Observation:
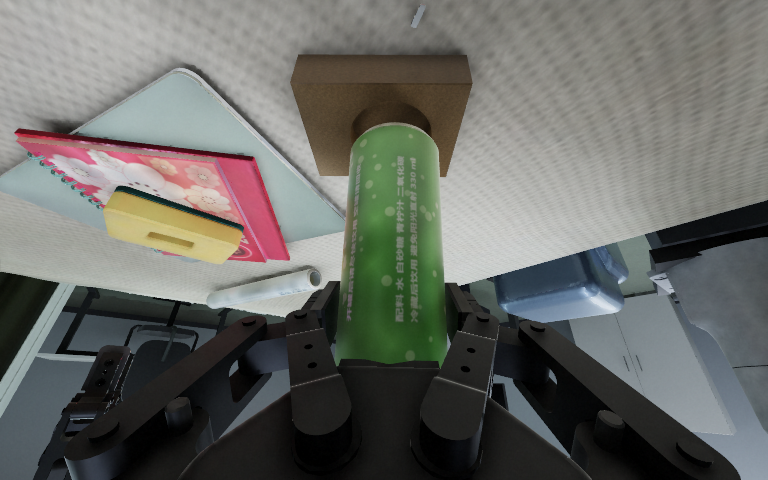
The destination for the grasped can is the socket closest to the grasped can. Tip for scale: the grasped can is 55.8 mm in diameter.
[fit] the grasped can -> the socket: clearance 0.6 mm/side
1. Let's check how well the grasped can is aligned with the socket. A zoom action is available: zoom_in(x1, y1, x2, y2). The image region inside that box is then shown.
zoom_in(170, 50, 580, 460)
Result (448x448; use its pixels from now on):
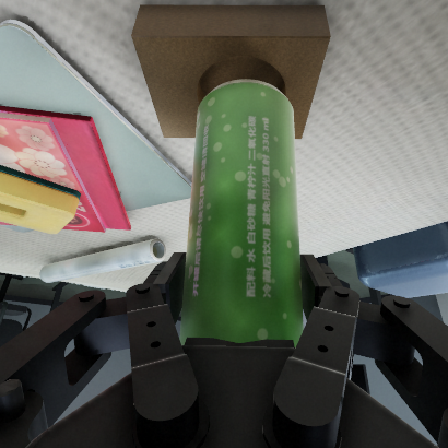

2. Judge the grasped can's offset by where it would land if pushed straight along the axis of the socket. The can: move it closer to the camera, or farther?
Farther

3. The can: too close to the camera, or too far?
Too close

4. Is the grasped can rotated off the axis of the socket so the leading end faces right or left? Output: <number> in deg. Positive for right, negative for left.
1

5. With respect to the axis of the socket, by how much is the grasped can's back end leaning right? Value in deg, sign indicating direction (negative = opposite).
-1

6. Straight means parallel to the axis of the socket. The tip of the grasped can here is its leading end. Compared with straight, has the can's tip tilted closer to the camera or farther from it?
Closer to the camera.

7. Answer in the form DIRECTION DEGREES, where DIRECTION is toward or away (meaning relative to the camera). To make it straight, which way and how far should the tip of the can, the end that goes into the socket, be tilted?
away 9

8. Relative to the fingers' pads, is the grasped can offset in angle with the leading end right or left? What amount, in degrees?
0°
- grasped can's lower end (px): [245, 107]
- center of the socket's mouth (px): [241, 96]
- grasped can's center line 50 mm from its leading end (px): [244, 185]
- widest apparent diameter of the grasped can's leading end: 84 px
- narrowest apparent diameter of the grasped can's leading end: 54 px
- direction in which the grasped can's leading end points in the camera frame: [0.03, -0.95, 0.33]
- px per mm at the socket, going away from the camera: 1.2
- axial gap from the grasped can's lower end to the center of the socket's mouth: 18.4 mm
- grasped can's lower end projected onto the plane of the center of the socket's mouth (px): [245, 86]
